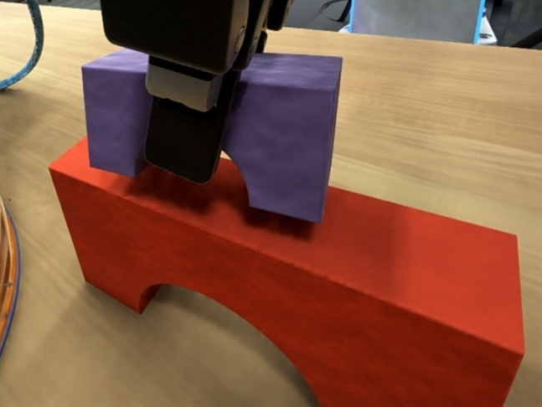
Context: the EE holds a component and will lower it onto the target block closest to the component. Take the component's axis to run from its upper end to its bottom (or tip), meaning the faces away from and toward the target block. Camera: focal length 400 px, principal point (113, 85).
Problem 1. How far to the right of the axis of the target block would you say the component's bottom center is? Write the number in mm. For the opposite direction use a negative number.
-5.1
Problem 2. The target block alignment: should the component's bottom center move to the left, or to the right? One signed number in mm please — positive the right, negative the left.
5.1
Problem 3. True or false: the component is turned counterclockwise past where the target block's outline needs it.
True
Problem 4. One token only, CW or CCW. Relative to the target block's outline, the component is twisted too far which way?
CCW
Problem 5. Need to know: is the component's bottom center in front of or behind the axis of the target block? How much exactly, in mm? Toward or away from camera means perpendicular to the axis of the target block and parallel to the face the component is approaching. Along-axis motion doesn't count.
behind, 1.8 mm
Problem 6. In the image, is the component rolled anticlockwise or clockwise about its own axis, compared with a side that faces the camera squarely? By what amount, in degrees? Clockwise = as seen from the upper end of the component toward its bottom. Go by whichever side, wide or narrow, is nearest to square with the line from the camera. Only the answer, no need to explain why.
clockwise, 18 degrees
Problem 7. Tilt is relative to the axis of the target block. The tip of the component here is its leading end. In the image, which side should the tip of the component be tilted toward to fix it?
Right
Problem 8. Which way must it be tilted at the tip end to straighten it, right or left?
right
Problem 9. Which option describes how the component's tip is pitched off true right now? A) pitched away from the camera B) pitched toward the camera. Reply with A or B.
B
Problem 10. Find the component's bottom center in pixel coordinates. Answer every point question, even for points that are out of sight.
(206, 166)
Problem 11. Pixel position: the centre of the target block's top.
(224, 192)
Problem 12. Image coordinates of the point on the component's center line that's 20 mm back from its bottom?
(207, 112)
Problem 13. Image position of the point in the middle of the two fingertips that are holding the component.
(197, 144)
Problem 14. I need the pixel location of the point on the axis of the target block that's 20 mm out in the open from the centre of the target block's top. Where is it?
(219, 145)
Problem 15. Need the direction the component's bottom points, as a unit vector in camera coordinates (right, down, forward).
[0.06, 0.96, 0.28]
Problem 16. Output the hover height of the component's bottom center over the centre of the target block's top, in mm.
10.4 mm
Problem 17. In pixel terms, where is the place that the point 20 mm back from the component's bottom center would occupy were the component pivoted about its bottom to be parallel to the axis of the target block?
(201, 117)
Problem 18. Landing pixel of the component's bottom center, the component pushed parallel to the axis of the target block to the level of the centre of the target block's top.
(209, 189)
